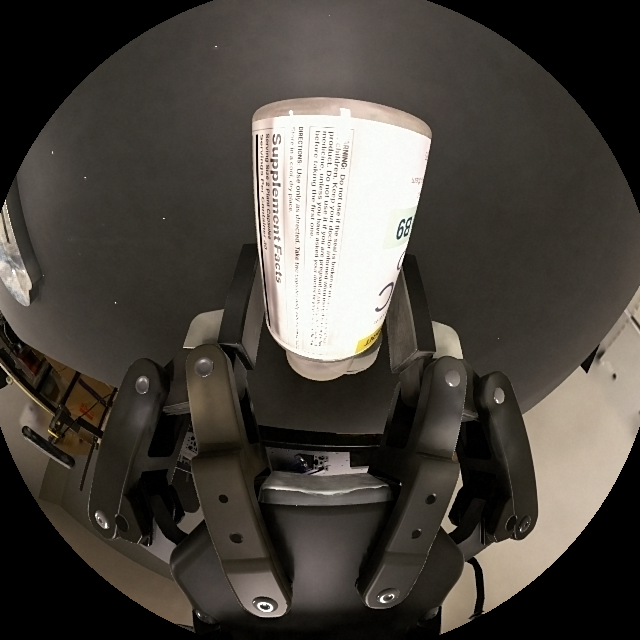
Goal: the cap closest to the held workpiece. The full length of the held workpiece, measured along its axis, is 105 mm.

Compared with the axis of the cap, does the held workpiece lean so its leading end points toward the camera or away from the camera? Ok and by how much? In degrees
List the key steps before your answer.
Leading end at (320, 351)
50 mm back along its center line: (328, 266)
If it were straight, that would be at (320, 265)
The difference has a component of 1.0 px toward the camera
At about 1.33 px/mm, that's 1.0 / 1.33 = 0.8 mm
Its tail end leans asin(0.8 / 50) = 1° that way, so its leading end points away from the camera
So: Away, 1 degree
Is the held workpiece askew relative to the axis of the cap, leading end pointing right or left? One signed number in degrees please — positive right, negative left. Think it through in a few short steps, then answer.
Leading end at (320, 351)
50 mm back along its center line: (328, 266)
If it were straight, that would be at (320, 265)
The difference has a component of 8.6 px right
At about 2.69 px/mm, that's 8.6 / 2.69 = 3.2 mm
Its tail end leans asin(3.2 / 50) = 4° that way, so its leading end points left
So: -4
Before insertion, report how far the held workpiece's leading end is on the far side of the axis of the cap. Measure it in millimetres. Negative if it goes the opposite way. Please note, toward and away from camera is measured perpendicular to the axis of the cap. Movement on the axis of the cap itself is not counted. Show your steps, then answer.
Leading end at (320, 351), cap at (348, 331)
Gap along the axis ≈ 4.1 mm
Pushed straight in, it lands at (320, 356)
Its miss has a component of 26.5 px toward the camera
Scale that way ≈ 1.35 px/mm
Offset = 26.5 / 1.35 = 19.6 mm
So: -19.6
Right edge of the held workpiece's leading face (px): (354, 355)
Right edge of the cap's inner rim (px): (378, 333)
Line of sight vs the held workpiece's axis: 38 degrees
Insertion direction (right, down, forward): [0.00, 0.73, 0.68]
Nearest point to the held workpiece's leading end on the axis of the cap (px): (349, 326)
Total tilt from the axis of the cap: 4 degrees
